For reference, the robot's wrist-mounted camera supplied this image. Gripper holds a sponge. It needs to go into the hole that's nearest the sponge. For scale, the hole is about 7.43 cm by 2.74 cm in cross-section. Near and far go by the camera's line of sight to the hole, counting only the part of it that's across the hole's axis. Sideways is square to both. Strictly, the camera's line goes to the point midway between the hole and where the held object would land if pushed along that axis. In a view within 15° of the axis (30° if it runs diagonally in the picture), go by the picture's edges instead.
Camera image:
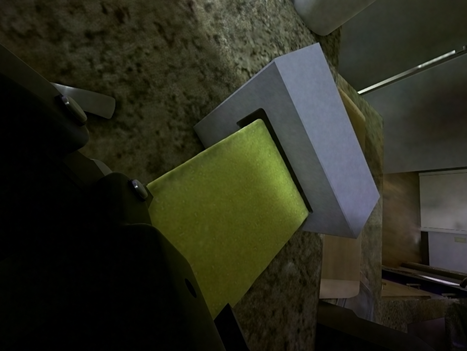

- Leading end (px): (276, 169)
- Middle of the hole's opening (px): (274, 166)
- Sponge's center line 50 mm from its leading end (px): (221, 217)
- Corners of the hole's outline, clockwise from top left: (235, 122), (262, 106), (315, 214), (282, 212)
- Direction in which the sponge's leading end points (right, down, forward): [0.69, -0.52, 0.51]
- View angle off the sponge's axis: 49°
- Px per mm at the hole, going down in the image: 1.5
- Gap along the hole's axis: 0.3 mm
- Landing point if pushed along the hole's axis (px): (276, 169)
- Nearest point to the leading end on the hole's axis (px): (273, 167)
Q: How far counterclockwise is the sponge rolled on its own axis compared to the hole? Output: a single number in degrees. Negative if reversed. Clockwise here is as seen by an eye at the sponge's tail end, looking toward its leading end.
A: 1
